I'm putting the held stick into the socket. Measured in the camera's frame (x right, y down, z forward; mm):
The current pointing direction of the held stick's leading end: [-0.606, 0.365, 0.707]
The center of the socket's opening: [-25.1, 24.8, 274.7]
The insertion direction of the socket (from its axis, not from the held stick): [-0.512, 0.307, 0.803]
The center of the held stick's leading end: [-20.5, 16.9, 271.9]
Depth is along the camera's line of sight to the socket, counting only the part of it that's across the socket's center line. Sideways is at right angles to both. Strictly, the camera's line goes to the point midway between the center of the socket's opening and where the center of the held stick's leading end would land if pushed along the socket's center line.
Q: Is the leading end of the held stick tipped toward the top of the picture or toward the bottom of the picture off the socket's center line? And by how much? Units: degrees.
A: 0°
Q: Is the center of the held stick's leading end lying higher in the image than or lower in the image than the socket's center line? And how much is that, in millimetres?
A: 4.6 mm higher
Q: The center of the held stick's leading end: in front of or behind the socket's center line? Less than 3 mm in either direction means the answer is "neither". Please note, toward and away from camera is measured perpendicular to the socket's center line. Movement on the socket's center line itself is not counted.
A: Behind
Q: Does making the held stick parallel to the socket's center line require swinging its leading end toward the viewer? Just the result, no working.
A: No
